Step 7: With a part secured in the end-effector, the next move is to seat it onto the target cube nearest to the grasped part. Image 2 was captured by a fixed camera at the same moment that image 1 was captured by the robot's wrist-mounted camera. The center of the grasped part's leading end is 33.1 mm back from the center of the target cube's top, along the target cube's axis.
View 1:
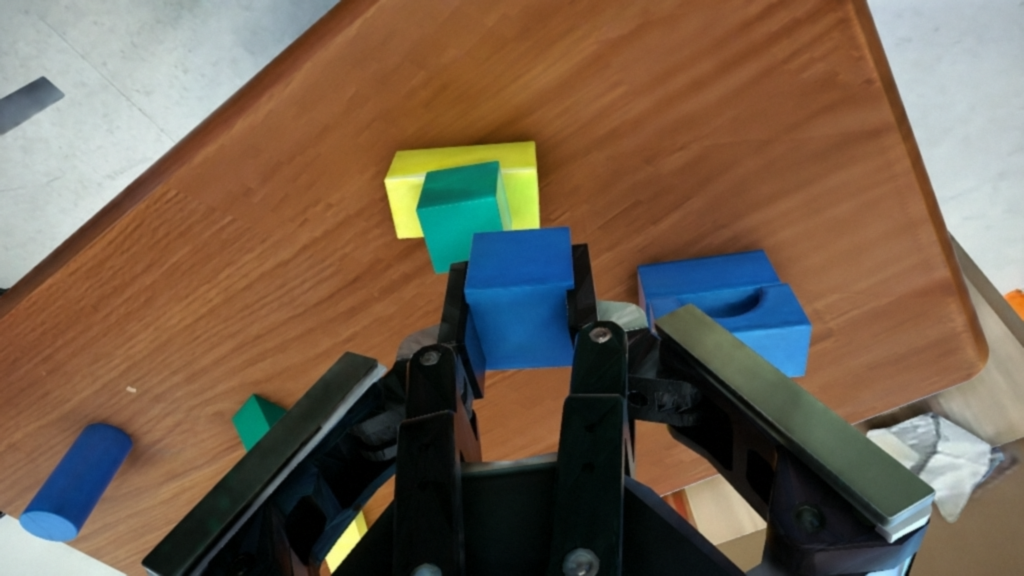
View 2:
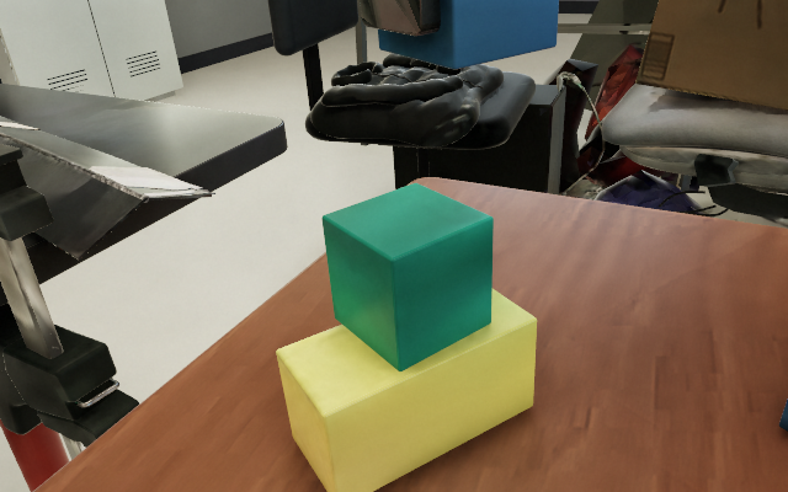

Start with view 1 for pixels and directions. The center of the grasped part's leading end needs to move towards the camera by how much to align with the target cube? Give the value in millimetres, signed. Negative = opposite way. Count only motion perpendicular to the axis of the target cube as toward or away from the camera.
-11.3
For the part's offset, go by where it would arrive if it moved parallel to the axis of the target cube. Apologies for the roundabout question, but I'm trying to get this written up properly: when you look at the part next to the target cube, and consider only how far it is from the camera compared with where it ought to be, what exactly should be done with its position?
Move it farther from the camera
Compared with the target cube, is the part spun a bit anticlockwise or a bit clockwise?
clockwise
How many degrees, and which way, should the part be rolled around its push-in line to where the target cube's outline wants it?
5° counterclockwise.
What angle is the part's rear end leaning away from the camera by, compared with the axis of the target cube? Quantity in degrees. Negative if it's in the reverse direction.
0
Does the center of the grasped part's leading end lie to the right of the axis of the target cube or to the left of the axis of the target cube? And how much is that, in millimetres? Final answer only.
Right, 21.2 mm
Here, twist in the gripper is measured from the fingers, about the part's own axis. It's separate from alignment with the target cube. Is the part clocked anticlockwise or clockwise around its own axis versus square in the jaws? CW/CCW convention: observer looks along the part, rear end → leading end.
Clockwise
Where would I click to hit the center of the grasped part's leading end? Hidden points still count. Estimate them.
[525, 269]
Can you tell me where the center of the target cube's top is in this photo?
[464, 237]
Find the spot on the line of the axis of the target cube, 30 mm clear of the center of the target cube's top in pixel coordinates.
[456, 287]
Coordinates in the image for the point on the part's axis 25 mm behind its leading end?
[524, 321]
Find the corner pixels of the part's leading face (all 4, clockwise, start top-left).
[472, 232], [569, 225], [574, 304], [485, 309]
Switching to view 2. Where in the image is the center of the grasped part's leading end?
[464, 48]
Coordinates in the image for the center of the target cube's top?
[405, 215]
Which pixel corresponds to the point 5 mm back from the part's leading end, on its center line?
[464, 26]
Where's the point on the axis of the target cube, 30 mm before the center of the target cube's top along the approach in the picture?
[398, 86]
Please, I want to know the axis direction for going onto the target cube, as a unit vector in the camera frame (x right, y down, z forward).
[0.06, 0.88, 0.48]
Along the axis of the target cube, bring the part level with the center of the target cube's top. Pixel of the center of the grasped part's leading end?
[465, 181]
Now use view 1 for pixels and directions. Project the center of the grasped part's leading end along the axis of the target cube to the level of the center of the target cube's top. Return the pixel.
[525, 215]
